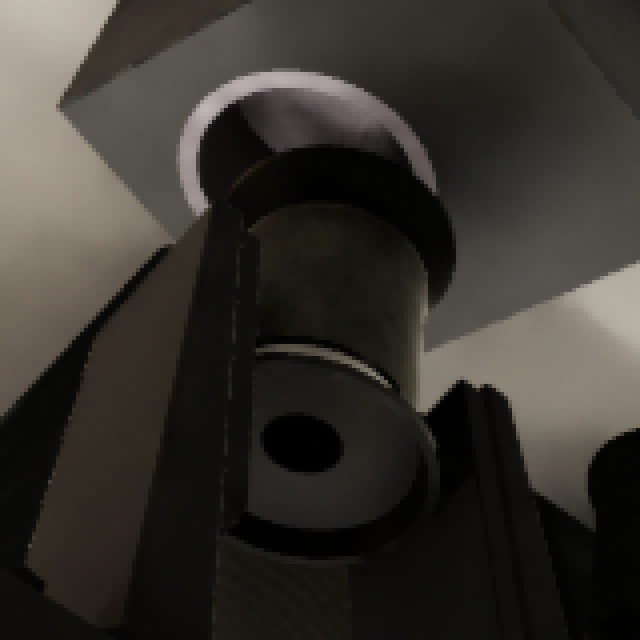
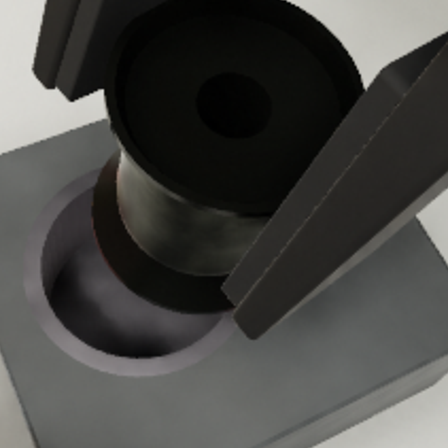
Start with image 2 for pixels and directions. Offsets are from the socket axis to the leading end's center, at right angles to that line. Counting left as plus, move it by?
8 mm
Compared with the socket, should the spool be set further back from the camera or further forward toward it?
Further forward
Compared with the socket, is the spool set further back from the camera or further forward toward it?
Further back
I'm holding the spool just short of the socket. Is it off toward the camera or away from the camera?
It's off away from the camera.
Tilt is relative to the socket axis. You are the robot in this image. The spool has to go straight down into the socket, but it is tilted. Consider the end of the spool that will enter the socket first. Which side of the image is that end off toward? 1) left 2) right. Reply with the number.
1
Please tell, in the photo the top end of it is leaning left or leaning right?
right
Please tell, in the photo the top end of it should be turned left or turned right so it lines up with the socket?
left
